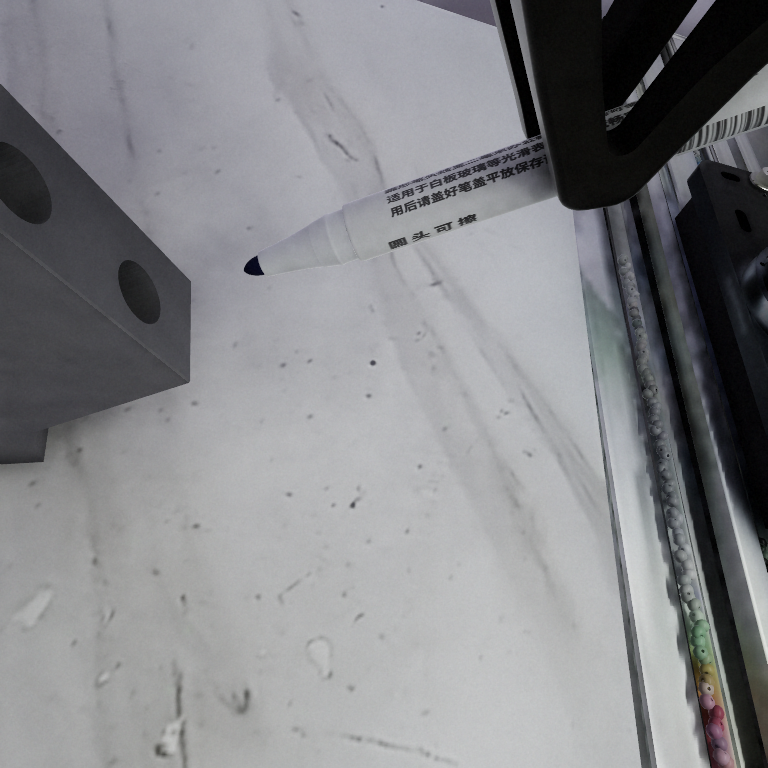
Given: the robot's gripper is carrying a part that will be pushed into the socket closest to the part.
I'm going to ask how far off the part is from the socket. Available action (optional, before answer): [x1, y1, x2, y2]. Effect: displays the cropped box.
[80, 110, 500, 530]
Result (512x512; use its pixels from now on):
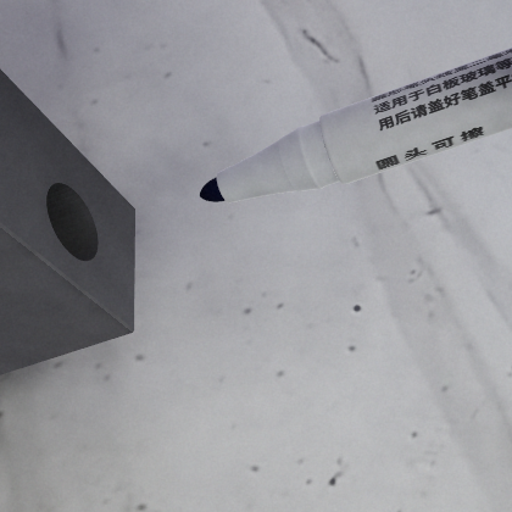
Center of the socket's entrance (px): [73, 222]
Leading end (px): [199, 196]
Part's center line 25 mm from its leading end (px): [322, 153]
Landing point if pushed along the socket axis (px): [91, 234]
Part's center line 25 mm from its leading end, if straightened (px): [321, 153]
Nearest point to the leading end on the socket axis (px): [184, 182]
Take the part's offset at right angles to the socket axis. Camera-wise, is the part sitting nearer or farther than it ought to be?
farther
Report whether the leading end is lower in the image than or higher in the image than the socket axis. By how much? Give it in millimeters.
3.2 mm lower
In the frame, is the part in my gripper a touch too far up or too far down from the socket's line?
down
